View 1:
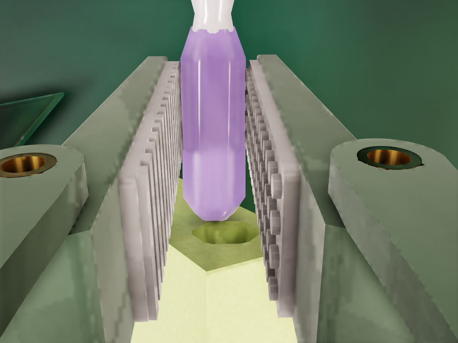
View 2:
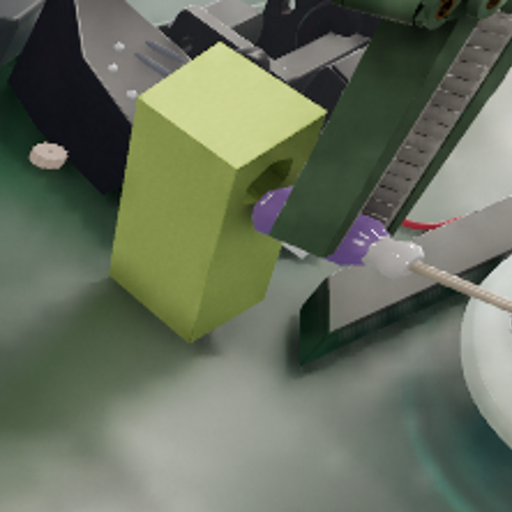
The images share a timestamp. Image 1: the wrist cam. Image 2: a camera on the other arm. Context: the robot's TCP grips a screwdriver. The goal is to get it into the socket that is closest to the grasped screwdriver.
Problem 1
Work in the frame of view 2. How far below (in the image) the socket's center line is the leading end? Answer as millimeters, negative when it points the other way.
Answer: 5
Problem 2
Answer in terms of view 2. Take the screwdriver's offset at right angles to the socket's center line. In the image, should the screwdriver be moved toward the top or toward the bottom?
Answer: Top
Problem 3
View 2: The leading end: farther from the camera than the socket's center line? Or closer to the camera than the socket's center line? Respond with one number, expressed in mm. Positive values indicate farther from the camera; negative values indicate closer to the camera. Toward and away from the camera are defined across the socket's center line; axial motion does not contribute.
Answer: 6
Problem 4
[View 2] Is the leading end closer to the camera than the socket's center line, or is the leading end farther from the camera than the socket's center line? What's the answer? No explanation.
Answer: Farther
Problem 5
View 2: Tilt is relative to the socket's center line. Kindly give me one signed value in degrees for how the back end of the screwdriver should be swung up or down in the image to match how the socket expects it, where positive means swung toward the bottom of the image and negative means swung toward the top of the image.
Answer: +9°
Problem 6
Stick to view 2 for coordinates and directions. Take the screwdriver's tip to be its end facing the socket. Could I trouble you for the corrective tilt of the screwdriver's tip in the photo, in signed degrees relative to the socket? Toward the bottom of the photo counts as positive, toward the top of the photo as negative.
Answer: -9°
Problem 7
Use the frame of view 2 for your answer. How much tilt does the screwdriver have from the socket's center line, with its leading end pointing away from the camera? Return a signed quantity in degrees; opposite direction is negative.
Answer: 5
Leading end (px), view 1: [214, 212]
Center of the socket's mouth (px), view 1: [226, 231]
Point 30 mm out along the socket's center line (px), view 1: [225, 113]
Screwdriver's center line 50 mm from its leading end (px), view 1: [212, 17]
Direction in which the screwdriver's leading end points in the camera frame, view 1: [0.00, 0.92, 0.40]
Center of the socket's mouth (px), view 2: [267, 181]
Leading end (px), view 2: [264, 204]
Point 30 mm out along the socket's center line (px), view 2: [327, 224]
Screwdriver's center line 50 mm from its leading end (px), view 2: [382, 253]
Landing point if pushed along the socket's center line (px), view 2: [259, 200]
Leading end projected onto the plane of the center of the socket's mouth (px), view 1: [214, 222]
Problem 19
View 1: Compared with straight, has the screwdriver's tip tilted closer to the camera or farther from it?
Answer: Farther from the camera.
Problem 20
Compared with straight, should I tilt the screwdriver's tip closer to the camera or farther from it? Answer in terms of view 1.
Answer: Closer to the camera.
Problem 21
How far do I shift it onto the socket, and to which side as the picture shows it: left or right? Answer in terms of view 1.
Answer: 3 mm to the right
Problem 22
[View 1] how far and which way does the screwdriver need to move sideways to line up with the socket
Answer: 3 mm right
